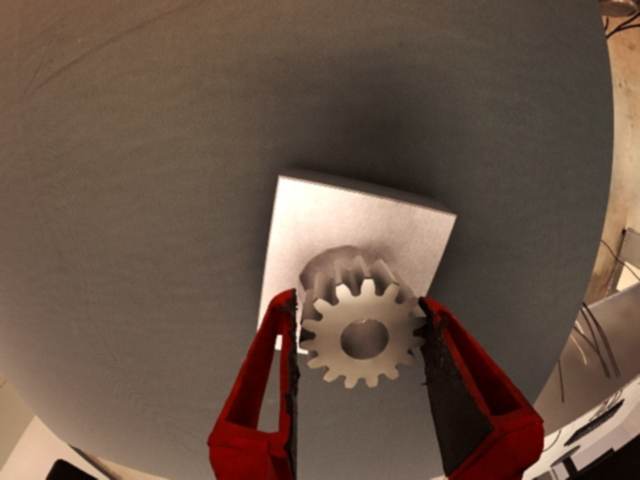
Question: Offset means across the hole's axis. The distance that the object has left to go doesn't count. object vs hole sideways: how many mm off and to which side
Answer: 3.5 mm, right
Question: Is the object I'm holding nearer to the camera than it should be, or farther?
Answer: It's nearer than it should be.
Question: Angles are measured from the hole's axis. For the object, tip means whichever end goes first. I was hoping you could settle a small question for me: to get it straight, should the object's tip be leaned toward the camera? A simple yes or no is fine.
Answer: Yes
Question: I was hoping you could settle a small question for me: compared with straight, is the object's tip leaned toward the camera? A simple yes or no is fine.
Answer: No
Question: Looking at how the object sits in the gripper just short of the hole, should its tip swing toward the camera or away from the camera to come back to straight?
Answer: Its tip should swing 11.0° toward the camera.
